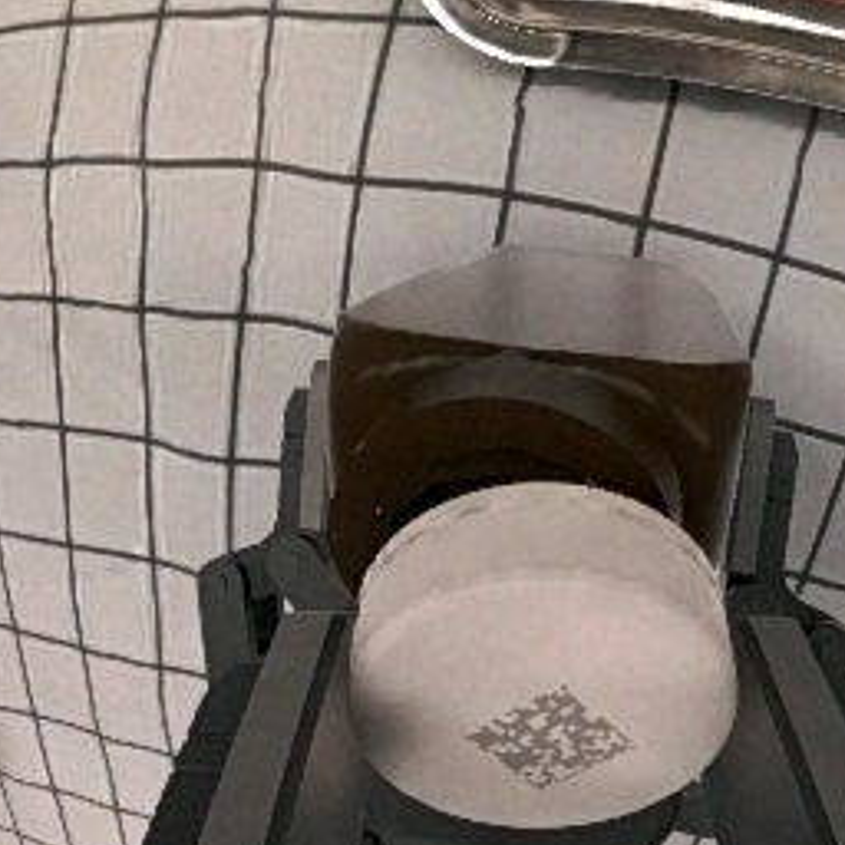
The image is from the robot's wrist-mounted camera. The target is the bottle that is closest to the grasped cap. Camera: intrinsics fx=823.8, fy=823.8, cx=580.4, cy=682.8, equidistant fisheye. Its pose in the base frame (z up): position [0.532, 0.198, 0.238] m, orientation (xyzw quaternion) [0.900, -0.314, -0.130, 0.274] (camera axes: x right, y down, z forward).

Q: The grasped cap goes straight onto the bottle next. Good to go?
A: Not yet. Tilt the grasped cap's tail end 9.3° to the left and 11.7° nearer to the camera, pivoting on its leading end. Shift the grasped cap 5.7 mm to the left and 1.5 mm further from the camera. Then push it straight on.

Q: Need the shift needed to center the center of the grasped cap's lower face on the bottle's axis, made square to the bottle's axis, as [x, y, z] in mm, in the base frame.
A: [-4.6, 3.7, 0.0]

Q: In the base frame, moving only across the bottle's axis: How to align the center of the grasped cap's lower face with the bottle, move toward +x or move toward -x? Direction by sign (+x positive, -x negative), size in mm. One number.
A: -4.6

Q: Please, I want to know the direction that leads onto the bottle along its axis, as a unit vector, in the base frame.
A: [0.00, 0.00, -1.00]
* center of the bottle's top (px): (495, 599)
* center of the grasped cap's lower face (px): (540, 633)
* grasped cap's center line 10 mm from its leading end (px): (542, 706)
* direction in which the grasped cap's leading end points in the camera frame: [-0.05, -0.75, 0.66]
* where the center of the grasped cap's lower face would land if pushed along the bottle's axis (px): (547, 600)
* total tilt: 14.9°
